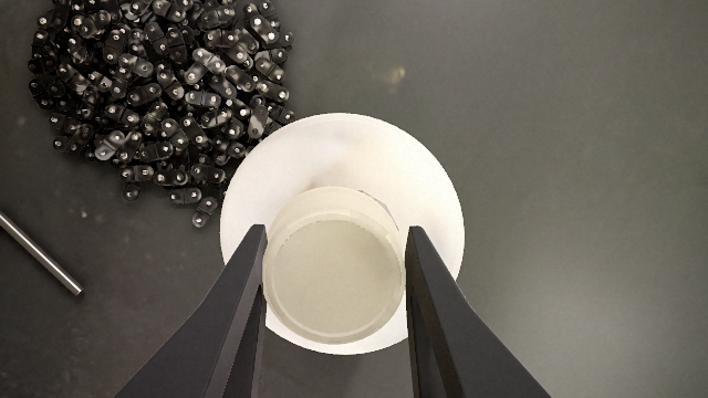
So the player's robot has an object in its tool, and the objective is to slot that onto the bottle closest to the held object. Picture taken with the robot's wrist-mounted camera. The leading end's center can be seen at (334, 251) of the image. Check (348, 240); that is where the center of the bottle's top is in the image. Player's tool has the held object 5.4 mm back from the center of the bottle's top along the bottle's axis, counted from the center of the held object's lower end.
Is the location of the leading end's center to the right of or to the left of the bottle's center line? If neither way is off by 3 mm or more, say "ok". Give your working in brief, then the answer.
Leading end at (334, 251), bottle at (348, 240)
Gap along the axis ≈ 5.4 mm
Pushed straight on, it lands at (334, 249)
Its miss has a component of 13.4 px to the left
Scale that way ≈ 3.23 px/mm
Offset = 13.4 / 3.23 = 4.1 mm
So: Left
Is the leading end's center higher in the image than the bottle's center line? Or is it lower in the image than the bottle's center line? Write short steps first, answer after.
Leading end at (334, 251), bottle at (348, 240)
Gap along the axis ≈ 5.4 mm
Pushed straight on, it lands at (334, 249)
Its miss has a component of 8.6 px toward the bottom of the picture
Scale that way ≈ 3.23 px/mm
Offset = 8.6 / 3.23 = 2.7 mm
So: Lower
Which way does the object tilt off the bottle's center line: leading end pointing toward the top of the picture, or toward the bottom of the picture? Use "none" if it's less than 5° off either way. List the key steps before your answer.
Leading end at (334, 251)
20 mm back along its center line: (333, 273)
If it were straight, that would be at (333, 258)
The difference has a component of 14.5 px toward the bottom of the picture
At about 3.85 px/mm, that's 14.5 / 3.85 = 3.8 mm
Its back end leans asin(3.8 / 20) = 11° that way, so its leading end points toward the top of the picture
So: Up
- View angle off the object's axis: 17°
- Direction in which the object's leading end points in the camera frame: [-0.03, -0.19, 0.98]
